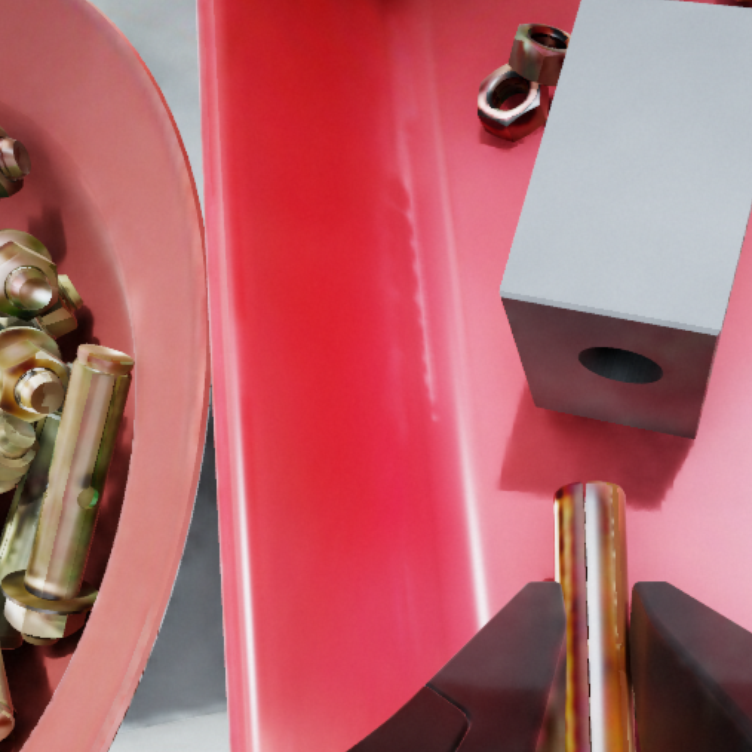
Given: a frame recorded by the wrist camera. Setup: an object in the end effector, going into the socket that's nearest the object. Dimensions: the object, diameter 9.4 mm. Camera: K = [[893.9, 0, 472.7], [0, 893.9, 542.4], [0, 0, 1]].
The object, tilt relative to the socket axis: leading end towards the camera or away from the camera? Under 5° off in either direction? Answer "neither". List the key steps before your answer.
If it were straight, the object would be seen about 77° from end-on
It's seen about 69° from end-on
Its tail end leans 77 - 69 = 8° towards the camera, so its leading end points away from the camera
Final answer: Away
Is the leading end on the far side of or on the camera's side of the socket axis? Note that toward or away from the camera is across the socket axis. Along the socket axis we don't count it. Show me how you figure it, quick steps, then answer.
Leading end at [588, 493], socket at [620, 365]
Gap along the axis ≈ 17.1 mm
Pushed straight in, it lands at [620, 372]
Its miss has a component of 6.5 px away from the camera
Scale that way ≈ 2.73 px/mm
Offset = 6.5 / 2.73 = 2.4 mm
Final answer: Far side
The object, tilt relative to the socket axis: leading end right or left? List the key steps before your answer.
Leading end at [588, 493]
30 mm back along its center line: [595, 724]
If it were straight, that would be at [531, 716]
The difference has a component of 62.8 px right
At about 8.13 px/mm, that's 62.8 / 8.13 = 7.7 mm
Its tail end leans asin(7.7 / 30) = 15° that way, so its leading end points left
Final answer: Left
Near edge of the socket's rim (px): [624, 349]
